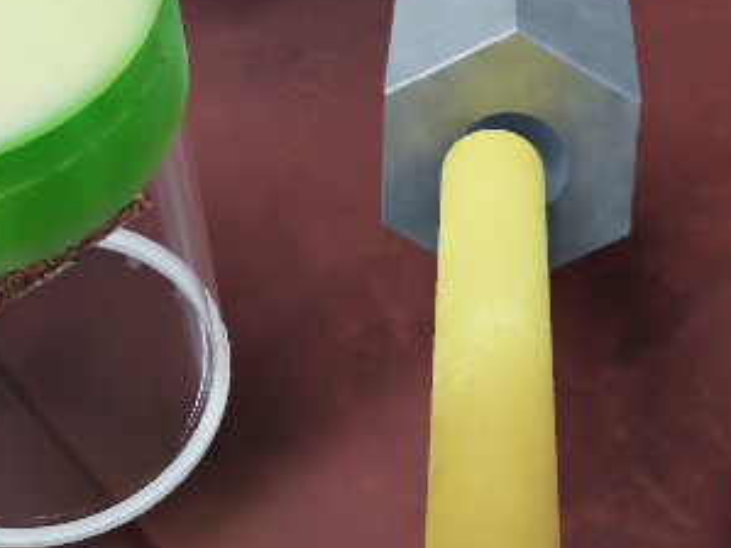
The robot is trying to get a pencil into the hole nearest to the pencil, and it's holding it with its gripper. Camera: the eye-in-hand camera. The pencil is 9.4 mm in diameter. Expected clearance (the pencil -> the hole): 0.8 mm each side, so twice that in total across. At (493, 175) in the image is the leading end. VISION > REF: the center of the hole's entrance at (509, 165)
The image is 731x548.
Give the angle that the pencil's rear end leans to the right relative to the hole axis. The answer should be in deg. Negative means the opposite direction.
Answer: 0

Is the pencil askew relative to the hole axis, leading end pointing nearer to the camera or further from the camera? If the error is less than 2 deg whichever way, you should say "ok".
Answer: ok
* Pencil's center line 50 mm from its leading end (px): (492, 492)
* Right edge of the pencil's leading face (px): (544, 175)
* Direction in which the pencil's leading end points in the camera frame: [-0.01, -0.50, 0.87]
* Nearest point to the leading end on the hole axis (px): (509, 175)
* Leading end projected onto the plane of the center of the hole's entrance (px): (493, 166)
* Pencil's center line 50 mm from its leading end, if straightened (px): (487, 479)
